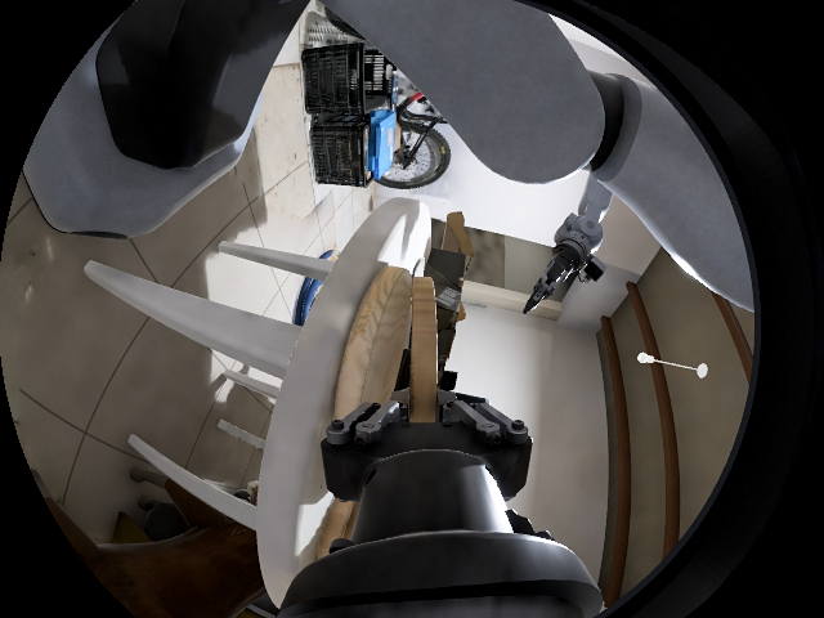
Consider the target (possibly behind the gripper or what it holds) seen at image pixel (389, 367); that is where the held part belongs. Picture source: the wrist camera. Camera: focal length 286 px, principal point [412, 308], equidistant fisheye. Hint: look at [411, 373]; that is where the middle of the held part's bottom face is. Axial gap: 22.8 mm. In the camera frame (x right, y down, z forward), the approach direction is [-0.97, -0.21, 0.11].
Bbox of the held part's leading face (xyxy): [408, 277, 412, 470]
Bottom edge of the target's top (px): [367, 459]
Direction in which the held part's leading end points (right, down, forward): [-1.00, -0.02, 0.01]
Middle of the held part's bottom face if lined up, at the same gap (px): [410, 372]
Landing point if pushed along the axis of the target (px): [390, 368]
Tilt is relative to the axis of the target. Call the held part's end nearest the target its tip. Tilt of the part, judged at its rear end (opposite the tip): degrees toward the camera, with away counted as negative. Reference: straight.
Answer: -3.3°
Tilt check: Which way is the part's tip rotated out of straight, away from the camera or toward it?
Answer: The tip is rotated 3.3° toward the camera.
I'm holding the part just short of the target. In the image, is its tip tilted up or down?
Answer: Down
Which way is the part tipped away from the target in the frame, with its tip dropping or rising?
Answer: dropping
